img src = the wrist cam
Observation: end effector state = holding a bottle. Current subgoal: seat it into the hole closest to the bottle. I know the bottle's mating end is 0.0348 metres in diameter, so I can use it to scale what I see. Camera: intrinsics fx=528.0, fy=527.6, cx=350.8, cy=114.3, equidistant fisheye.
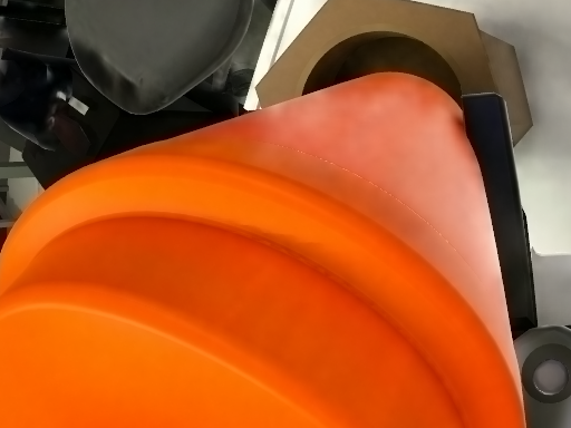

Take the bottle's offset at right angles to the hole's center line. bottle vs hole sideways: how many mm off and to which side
3.1 mm, right
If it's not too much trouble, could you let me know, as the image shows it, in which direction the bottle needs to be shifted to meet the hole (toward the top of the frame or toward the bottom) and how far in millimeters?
Toward the top of the frame, 7.4 mm
